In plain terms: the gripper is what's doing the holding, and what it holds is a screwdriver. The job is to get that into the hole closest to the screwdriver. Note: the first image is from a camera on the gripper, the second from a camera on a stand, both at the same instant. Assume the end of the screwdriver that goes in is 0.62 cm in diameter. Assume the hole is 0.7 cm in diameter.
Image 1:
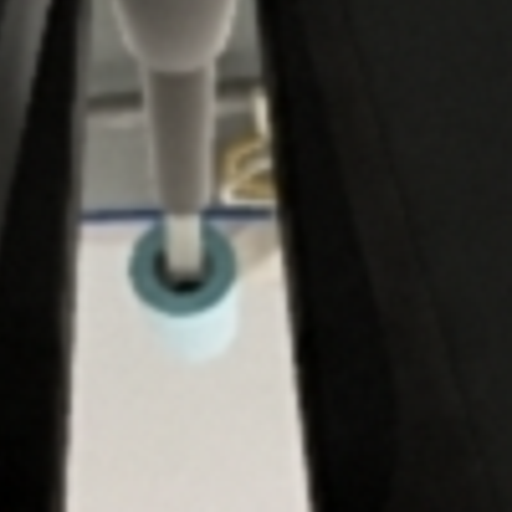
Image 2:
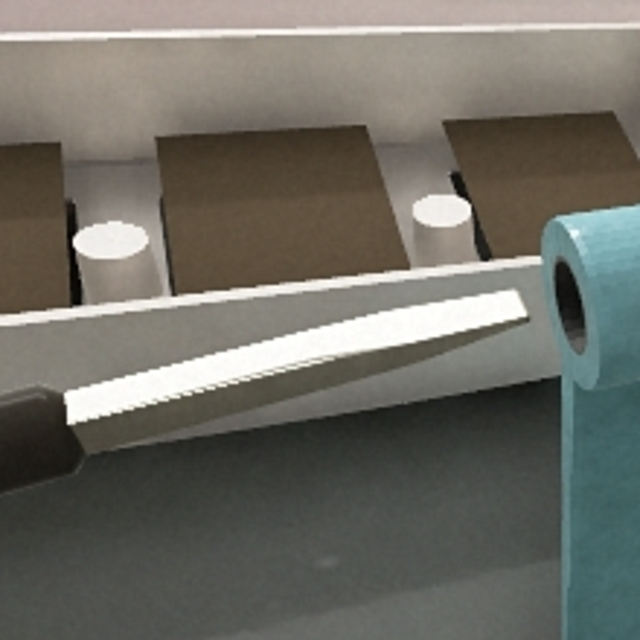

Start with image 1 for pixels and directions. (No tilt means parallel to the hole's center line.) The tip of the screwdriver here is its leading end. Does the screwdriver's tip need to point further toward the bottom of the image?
No

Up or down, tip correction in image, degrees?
Up 8°

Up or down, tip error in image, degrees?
Down 8°
